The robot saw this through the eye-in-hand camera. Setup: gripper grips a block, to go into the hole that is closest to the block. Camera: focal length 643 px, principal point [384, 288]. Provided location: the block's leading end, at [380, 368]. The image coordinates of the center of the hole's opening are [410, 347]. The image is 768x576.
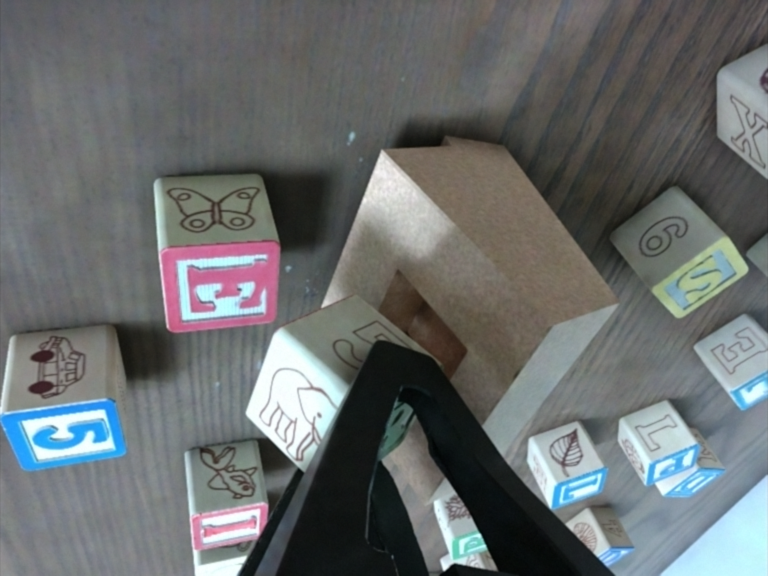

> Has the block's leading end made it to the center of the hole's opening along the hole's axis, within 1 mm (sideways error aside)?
No
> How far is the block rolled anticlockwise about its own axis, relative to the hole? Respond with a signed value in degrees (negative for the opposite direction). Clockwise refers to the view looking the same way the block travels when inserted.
3
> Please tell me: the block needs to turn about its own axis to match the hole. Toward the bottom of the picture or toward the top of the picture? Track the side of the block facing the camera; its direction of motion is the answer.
Down
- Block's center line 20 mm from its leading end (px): [330, 398]
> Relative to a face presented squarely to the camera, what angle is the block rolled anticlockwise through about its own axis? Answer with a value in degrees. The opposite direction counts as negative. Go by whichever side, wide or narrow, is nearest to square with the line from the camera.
25
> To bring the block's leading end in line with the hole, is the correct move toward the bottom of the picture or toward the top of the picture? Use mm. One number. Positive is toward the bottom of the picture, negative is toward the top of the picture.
-3.0
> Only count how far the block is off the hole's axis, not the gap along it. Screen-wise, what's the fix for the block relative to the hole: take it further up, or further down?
Take it further up on the screen.
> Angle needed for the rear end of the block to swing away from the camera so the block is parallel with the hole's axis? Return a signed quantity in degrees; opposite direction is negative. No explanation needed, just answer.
12
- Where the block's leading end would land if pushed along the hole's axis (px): [412, 358]
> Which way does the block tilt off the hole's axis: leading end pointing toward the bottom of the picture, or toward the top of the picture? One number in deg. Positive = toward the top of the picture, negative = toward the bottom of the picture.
9
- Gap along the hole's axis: 11.3 mm
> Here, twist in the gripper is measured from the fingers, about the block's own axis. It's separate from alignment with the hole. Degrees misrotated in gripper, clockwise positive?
-8°
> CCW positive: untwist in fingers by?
-8°
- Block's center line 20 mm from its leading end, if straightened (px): [316, 389]
